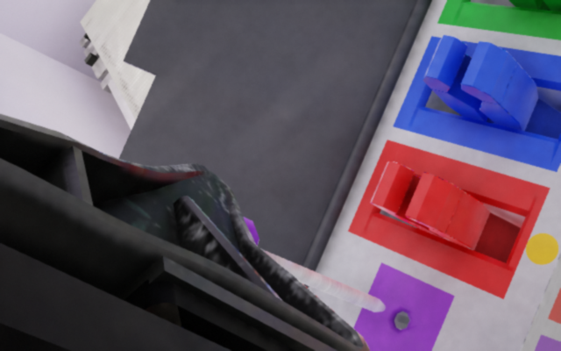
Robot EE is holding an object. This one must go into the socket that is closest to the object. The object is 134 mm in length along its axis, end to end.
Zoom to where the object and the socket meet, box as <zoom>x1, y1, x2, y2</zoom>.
<zoom>330, 231, 450, 351</zoom>
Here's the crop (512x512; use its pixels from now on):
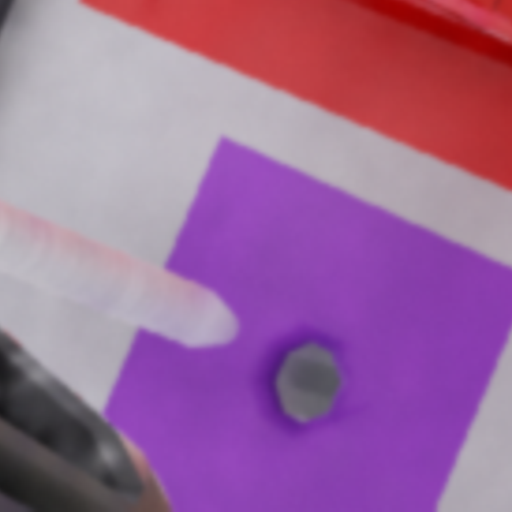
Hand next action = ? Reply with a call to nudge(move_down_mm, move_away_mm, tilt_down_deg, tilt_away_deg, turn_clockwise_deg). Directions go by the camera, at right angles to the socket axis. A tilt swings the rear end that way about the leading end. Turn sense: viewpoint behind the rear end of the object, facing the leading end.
nudge(2.5, 2.1, 4, -9, 0)
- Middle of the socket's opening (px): (295, 379)
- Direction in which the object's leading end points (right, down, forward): [0.70, 0.37, 0.61]
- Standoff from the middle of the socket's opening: 17 mm
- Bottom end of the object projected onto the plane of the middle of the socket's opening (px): (322, 357)
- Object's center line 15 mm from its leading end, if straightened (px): (133, 300)
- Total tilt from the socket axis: 9°
